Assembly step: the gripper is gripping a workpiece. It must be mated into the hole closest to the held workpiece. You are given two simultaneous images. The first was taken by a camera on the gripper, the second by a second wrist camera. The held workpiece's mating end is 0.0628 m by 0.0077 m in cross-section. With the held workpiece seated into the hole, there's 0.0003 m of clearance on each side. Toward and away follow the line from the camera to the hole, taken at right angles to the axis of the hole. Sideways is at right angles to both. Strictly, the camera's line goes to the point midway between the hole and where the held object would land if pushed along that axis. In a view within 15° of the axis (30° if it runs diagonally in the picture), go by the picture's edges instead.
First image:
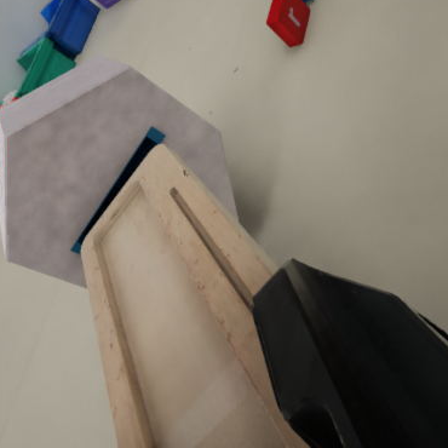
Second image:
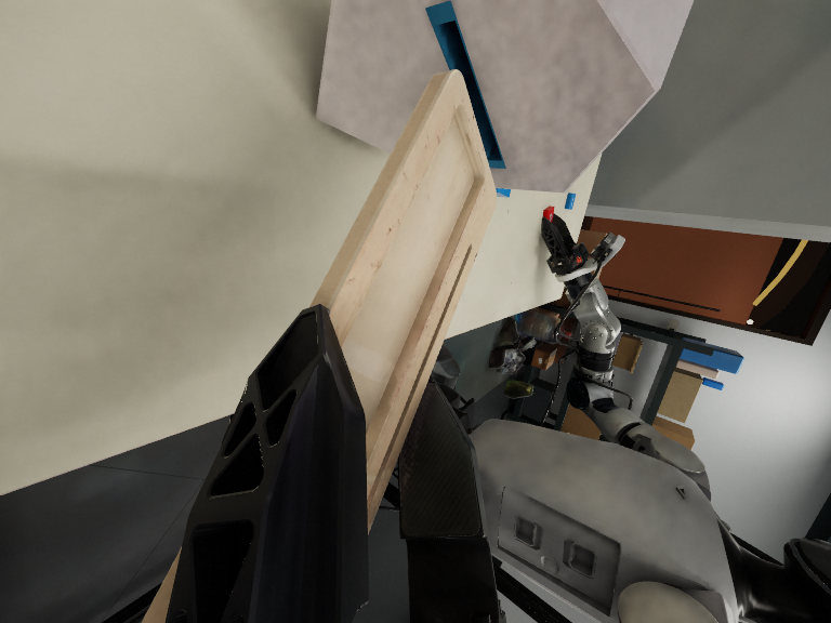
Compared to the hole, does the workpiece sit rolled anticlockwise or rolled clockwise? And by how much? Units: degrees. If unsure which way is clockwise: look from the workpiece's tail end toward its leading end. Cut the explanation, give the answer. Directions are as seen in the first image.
0°
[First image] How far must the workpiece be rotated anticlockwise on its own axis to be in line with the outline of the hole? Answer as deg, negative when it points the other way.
0
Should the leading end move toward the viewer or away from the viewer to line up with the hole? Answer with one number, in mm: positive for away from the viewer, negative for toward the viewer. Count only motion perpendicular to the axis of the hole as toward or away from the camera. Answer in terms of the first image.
+6
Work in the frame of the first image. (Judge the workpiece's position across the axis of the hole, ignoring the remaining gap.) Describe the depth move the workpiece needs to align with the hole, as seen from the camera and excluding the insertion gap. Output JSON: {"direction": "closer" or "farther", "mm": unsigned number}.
{"direction": "farther", "mm": 6}
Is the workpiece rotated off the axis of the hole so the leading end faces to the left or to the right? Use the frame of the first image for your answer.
right
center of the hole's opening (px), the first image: (117, 193)
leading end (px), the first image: (123, 197)
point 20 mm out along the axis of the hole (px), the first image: (132, 212)
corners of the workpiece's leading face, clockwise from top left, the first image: (155, 143), (168, 152), (95, 247), (82, 241)
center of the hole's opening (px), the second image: (474, 105)
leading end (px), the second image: (473, 143)
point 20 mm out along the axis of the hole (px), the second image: (455, 146)
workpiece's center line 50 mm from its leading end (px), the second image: (428, 246)
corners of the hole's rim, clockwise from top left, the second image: (433, 25), (455, 20), (502, 160), (486, 160)
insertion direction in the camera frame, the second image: [0.40, -0.91, 0.12]
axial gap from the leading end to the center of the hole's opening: 16 mm
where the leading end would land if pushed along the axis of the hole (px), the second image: (488, 111)
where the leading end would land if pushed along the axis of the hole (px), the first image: (112, 184)
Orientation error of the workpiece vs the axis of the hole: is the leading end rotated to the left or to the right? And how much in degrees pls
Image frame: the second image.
0°
